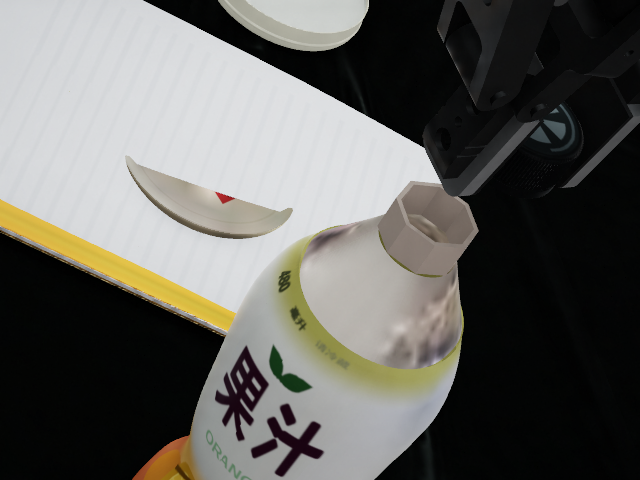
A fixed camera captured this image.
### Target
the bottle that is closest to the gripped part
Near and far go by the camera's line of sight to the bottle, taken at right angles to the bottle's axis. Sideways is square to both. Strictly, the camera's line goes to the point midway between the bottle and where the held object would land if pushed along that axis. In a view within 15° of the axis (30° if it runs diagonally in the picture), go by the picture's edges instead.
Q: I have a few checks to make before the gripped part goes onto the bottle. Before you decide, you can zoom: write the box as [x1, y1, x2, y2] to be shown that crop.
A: [340, 70, 640, 370]
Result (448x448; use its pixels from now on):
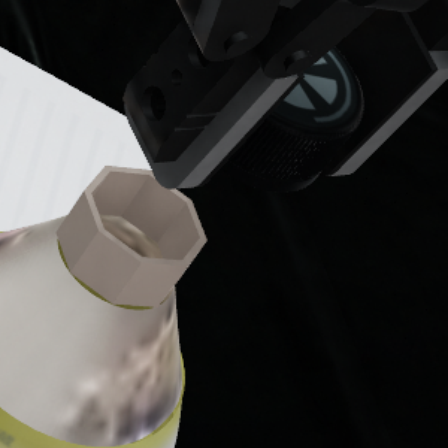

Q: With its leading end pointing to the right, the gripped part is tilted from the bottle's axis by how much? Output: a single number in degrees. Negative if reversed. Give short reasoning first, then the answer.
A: Leading end at (248, 125)
10 mm back along its center line: (275, 91)
If it were straight, that would be at (273, 89)
The difference has a component of 2.2 px to the right
At about 5.48 px/mm, that's 2.2 / 5.48 = 0.4 mm
Its back end leans asin(0.4 / 10) = 2° that way, so its leading end points to the left
Final answer: -2

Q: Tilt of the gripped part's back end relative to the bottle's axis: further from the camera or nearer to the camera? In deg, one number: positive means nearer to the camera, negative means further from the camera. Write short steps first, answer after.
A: Leading end at (248, 125)
10 mm back along its center line: (275, 91)
If it were straight, that would be at (273, 89)
The difference has a component of 0.4 px nearer to the camera
At about 3.18 px/mm, that's 0.4 / 3.18 = 0.1 mm
Its back end leans asin(0.1 / 10) = 1° that way, so its leading end points further from the camera
Final answer: 1

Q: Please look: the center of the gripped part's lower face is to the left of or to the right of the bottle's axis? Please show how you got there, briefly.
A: Leading end at (248, 125), bottle at (146, 215)
Gap along the axis ≈ 26.3 mm
Pushed straight on, it lands at (183, 217)
Its miss has a component of 32.2 px to the right
Scale that way ≈ 5.28 px/mm
Offset = 32.2 / 5.28 = 6.1 mm
Final answer: Right

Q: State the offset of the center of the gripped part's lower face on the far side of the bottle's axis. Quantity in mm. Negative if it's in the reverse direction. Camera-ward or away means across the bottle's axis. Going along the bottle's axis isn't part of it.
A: 6.0

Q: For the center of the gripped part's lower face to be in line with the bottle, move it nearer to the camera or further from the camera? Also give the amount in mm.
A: 6.0 mm nearer
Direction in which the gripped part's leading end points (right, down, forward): [-0.43, 0.61, 0.67]
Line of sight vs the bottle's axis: 51°
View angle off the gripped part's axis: 53°
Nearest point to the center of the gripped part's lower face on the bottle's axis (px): (209, 122)
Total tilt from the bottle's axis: 2°
